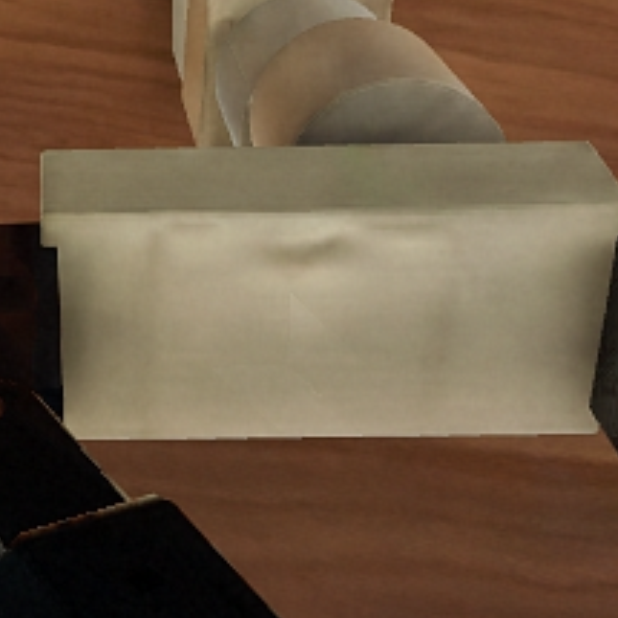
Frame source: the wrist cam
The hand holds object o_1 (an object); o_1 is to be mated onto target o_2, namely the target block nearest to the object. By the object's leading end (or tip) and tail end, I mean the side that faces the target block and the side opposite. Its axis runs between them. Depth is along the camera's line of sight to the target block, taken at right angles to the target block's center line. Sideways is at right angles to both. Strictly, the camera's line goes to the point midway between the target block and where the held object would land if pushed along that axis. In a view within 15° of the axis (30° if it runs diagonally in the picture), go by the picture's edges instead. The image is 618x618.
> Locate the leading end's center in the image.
[307, 255]
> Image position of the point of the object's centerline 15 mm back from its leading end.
[328, 327]
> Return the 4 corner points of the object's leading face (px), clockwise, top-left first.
[40, 147], [590, 138], [558, 357], [45, 364]
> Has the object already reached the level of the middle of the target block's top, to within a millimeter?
No
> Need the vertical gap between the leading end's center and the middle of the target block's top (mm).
14.1 mm
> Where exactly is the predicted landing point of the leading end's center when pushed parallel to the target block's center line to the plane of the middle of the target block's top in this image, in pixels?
[287, 210]
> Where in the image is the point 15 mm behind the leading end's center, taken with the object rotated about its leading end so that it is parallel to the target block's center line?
[331, 312]
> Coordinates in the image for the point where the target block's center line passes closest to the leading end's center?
[424, 236]
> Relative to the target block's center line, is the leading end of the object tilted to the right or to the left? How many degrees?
Right, 4°
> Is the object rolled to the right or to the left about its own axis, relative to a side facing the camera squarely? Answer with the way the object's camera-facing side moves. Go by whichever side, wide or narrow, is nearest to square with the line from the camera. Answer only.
Right
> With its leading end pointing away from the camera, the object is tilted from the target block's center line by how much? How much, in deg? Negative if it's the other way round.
-6
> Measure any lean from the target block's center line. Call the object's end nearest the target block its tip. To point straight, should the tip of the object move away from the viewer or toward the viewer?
away
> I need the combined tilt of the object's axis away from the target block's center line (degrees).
7°
